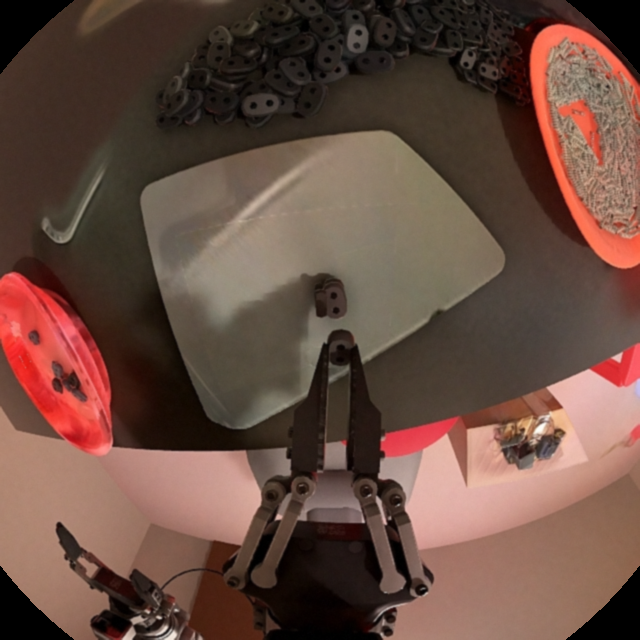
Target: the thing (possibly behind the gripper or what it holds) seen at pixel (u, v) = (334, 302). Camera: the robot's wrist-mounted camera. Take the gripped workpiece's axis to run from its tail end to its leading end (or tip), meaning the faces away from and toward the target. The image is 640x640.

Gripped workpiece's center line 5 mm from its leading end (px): (340, 350)
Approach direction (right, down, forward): [0.06, -0.39, 0.92]
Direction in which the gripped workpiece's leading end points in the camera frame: [0.07, -0.67, 0.74]
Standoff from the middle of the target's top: 25.2 mm
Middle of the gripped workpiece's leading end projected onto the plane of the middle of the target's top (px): (340, 322)
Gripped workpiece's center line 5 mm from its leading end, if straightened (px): (340, 347)
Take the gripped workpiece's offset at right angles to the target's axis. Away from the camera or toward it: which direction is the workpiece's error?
Away from the camera.
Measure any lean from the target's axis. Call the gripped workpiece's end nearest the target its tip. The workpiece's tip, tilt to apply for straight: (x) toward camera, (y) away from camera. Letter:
y
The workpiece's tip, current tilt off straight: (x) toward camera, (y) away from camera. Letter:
x
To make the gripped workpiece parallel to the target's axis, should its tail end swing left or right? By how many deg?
Right, 1.4°
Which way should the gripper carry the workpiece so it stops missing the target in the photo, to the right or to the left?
It should carry it to the left.
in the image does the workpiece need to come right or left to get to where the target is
left
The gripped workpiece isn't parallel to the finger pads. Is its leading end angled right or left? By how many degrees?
Right, 0.5°
